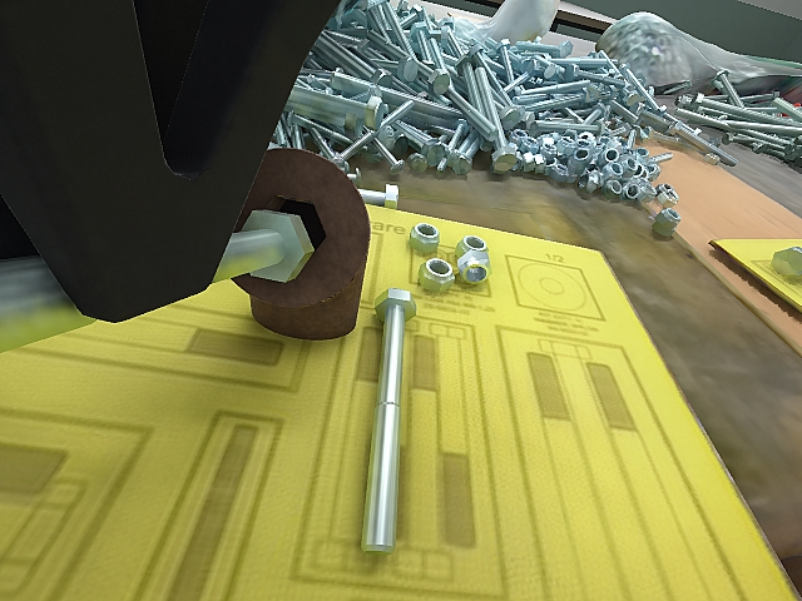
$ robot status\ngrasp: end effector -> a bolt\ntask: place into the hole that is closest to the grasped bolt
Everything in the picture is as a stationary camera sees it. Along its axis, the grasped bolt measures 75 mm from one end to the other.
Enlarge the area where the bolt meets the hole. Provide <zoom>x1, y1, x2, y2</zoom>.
<zoom>0, 50, 480, 530</zoom>
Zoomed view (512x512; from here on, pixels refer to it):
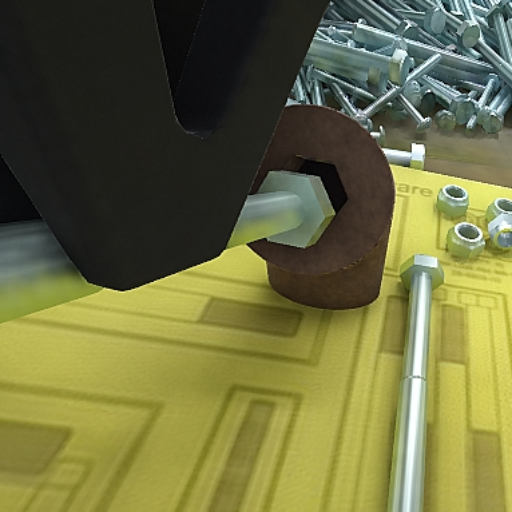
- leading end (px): [301, 207]
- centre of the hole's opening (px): [309, 192]
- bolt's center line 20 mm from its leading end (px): [233, 221]
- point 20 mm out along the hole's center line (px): [280, 191]
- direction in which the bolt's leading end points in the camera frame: [0.20, -0.26, 0.95]

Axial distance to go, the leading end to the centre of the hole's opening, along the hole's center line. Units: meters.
Hard to tell from nearly end-on: probably 0.0000 to 0.0110 m. A look from the side would help.
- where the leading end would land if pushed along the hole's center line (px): [308, 206]

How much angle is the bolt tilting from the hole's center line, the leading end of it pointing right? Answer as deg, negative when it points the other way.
15.3

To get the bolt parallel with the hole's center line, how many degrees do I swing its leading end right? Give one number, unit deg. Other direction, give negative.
-15.3

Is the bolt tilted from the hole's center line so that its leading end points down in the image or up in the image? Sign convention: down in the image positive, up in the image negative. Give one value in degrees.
-4.7

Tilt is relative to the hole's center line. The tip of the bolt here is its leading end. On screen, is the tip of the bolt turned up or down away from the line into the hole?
up

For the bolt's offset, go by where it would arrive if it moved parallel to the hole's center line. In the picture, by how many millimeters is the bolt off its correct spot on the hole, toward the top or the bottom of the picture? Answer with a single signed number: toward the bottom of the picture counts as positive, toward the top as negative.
+2.8 mm
